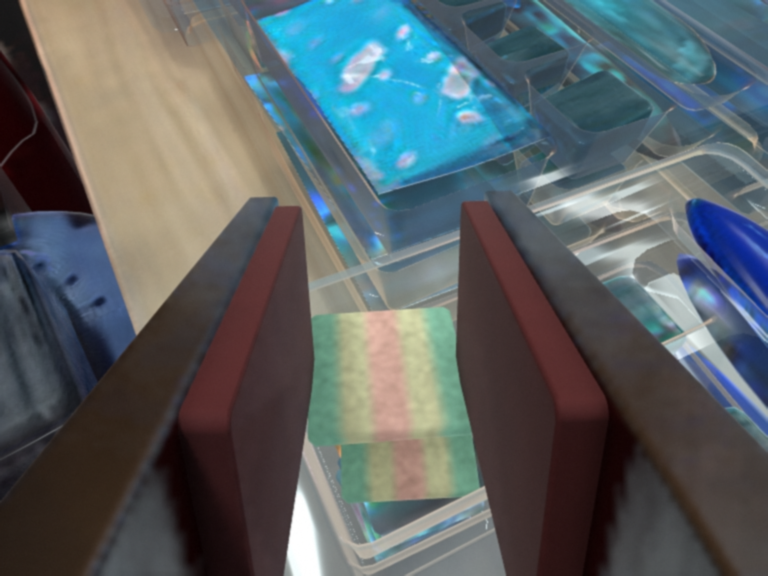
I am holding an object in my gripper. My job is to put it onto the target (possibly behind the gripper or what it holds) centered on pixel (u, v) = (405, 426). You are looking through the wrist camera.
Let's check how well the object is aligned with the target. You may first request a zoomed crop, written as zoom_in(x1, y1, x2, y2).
zoom_in(250, 266, 560, 576)
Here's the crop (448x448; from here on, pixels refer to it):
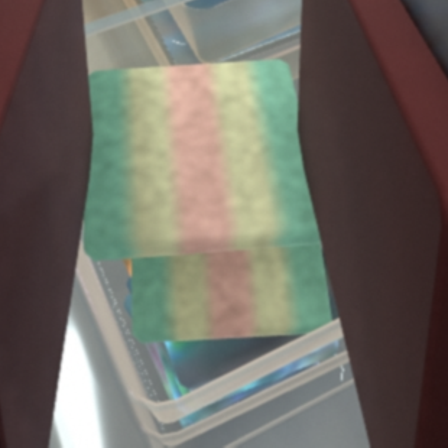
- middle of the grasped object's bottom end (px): (196, 160)
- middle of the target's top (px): (225, 232)
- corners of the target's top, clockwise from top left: (128, 149), (307, 140), (335, 326), (130, 338)
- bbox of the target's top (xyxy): [128, 140, 335, 338]
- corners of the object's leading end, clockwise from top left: (88, 88), (286, 75), (327, 247), (85, 265)
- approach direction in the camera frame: [0.01, 0.59, 0.81]
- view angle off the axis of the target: 23°
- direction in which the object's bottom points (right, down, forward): [0.01, 0.76, 0.65]
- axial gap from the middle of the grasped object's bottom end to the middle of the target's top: 16 mm
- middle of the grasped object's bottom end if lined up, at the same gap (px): (228, 162)
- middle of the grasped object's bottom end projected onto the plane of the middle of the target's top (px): (197, 230)
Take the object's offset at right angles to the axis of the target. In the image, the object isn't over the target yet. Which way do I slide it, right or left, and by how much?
Right, 3 mm
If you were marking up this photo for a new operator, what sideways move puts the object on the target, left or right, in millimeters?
Right, 3 mm
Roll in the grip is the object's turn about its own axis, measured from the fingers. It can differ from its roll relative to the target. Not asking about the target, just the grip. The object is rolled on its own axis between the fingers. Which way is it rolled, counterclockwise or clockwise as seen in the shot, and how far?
Counterclockwise, 3°
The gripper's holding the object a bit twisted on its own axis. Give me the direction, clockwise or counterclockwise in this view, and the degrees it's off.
Counterclockwise, 3°
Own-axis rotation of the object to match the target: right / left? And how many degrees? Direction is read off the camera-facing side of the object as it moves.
left, 2°
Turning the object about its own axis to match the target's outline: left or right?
left
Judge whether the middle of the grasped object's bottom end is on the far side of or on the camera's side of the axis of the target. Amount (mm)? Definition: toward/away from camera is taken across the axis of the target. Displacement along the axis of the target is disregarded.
0 mm
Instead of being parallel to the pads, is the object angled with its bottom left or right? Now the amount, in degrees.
0°
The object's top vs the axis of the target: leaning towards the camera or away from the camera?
away
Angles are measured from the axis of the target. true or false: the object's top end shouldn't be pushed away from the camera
true
